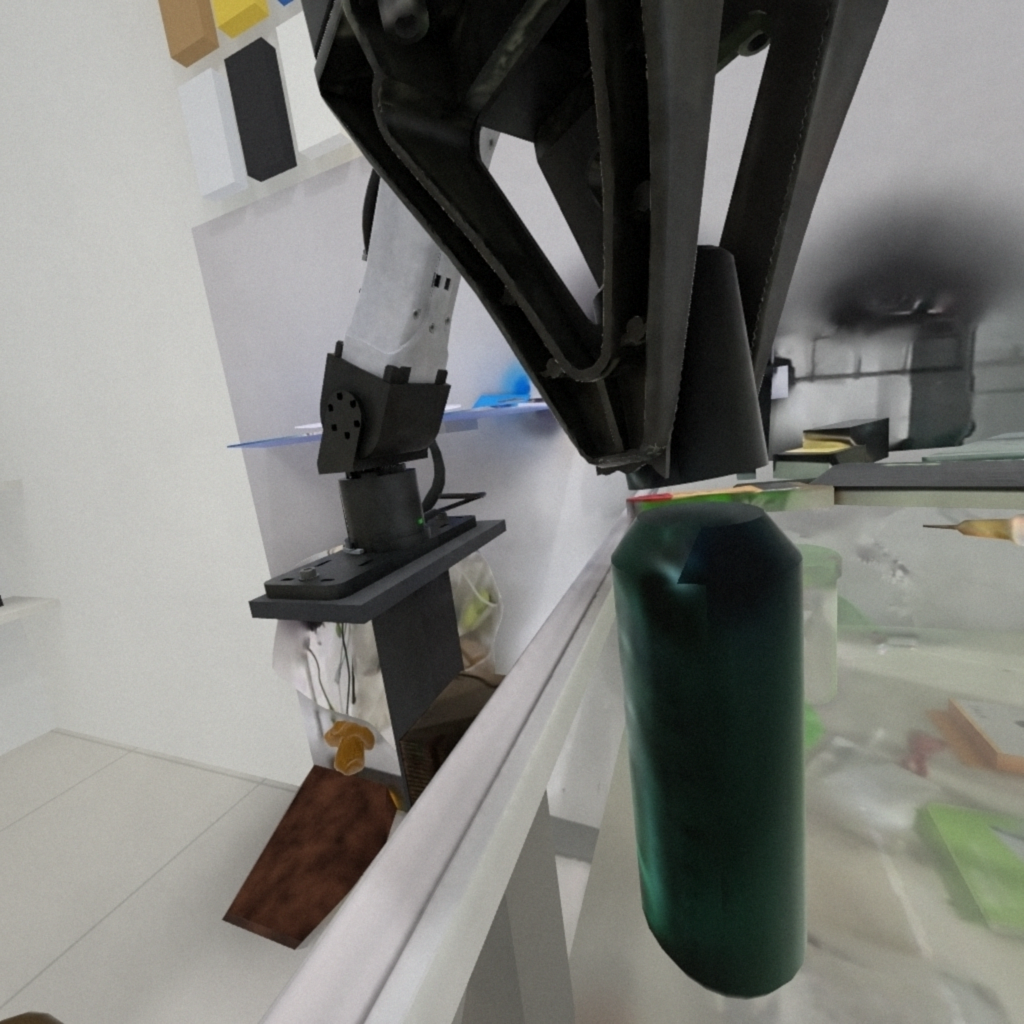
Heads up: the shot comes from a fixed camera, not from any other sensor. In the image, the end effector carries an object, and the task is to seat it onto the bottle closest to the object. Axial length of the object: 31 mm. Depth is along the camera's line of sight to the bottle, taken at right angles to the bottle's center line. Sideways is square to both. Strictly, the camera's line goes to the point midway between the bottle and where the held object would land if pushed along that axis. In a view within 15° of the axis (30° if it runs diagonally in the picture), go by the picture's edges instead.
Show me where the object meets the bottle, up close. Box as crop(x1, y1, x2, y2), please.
crop(610, 340, 850, 580)
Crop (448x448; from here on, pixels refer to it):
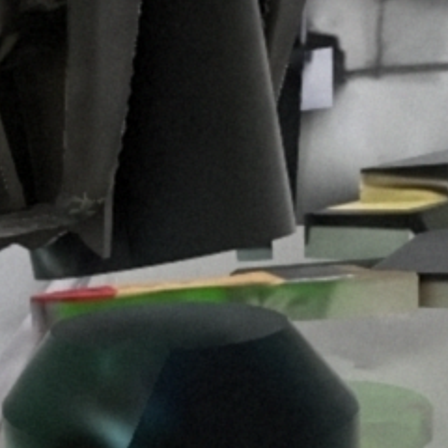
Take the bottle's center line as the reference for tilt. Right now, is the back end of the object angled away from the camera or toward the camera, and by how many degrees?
Away from the camera, 4.2 degrees
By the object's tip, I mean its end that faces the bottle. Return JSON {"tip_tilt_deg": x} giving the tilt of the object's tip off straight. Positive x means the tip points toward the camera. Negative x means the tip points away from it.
{"tip_tilt_deg": 4.2}
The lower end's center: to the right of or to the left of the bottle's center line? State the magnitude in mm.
Left, 0.2 mm
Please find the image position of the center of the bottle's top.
(163, 323)
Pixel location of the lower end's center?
(158, 255)
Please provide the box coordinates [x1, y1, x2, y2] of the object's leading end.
[33, 230, 296, 280]
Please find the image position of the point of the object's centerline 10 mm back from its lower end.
(137, 139)
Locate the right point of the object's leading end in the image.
(295, 230)
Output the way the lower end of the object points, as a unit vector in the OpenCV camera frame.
[0.21, 0.98, 0.07]
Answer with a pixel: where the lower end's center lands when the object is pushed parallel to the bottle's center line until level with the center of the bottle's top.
(161, 321)
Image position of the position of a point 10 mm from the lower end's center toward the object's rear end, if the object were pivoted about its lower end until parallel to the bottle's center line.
(151, 136)
